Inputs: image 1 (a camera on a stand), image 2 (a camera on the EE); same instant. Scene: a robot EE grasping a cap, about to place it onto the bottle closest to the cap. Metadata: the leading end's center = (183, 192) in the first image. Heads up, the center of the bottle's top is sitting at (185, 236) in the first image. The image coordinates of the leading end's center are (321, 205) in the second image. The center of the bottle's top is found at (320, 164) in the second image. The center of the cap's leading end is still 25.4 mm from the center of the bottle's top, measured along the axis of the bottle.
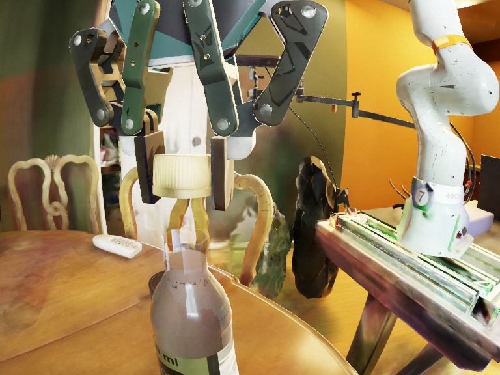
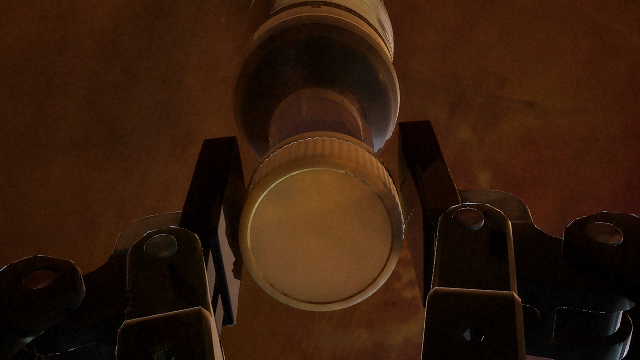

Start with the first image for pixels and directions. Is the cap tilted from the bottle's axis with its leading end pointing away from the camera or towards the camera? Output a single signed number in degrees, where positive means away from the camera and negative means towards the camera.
-4
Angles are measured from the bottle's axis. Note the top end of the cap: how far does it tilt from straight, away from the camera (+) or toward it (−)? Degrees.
4°
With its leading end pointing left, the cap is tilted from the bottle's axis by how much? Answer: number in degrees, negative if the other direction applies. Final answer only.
1
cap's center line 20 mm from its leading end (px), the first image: (183, 154)
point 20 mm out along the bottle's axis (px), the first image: (183, 202)
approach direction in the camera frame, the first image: [-0.04, 0.97, 0.22]
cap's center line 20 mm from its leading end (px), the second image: (321, 241)
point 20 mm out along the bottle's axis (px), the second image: (321, 195)
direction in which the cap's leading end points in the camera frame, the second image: [0.00, -0.30, 0.95]
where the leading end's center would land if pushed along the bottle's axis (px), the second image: (320, 164)
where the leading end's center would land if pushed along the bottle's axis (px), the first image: (185, 236)
